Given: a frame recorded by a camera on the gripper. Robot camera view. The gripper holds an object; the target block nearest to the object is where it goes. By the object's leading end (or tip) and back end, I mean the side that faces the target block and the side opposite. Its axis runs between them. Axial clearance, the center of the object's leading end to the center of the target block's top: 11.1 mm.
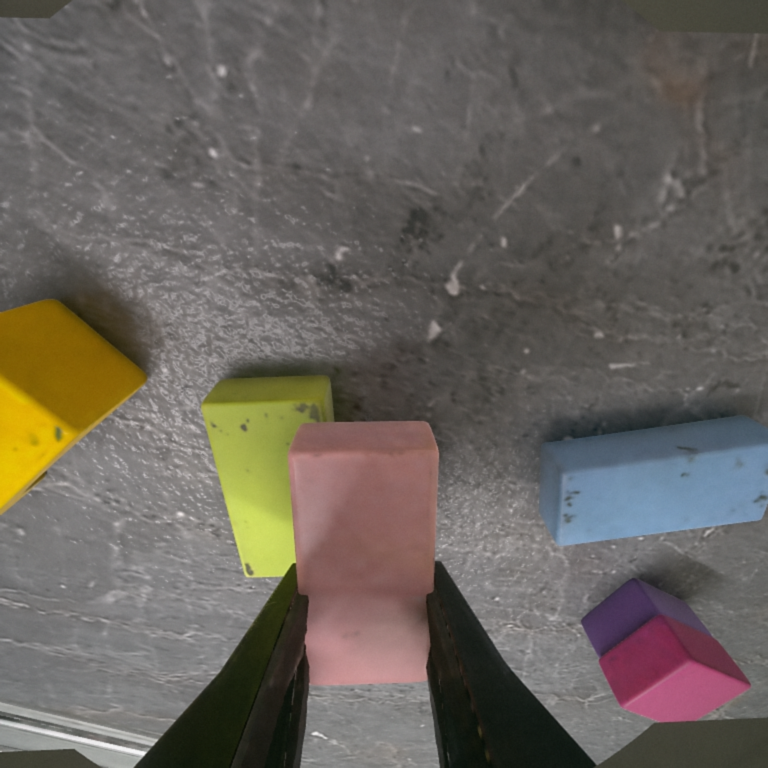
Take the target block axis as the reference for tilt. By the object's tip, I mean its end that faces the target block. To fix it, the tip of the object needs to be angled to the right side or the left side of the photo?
It needs to be angled to the left side.
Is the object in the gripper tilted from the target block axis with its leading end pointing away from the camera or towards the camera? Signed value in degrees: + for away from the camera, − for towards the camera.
8
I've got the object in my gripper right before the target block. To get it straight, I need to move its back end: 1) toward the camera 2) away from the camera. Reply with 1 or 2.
2
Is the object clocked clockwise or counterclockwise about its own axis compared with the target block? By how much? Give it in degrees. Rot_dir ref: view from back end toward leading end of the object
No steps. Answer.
Clockwise, 2°
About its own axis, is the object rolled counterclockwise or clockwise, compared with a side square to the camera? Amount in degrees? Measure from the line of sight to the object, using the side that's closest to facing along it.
Counterclockwise, 2°
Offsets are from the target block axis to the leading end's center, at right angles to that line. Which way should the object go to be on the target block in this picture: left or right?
left
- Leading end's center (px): (366, 533)
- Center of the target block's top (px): (278, 500)
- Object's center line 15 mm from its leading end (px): (365, 580)
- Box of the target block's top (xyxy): [196, 398, 342, 580]
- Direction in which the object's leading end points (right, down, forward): [-0.03, -0.29, 0.96]
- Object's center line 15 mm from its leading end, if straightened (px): (366, 588)
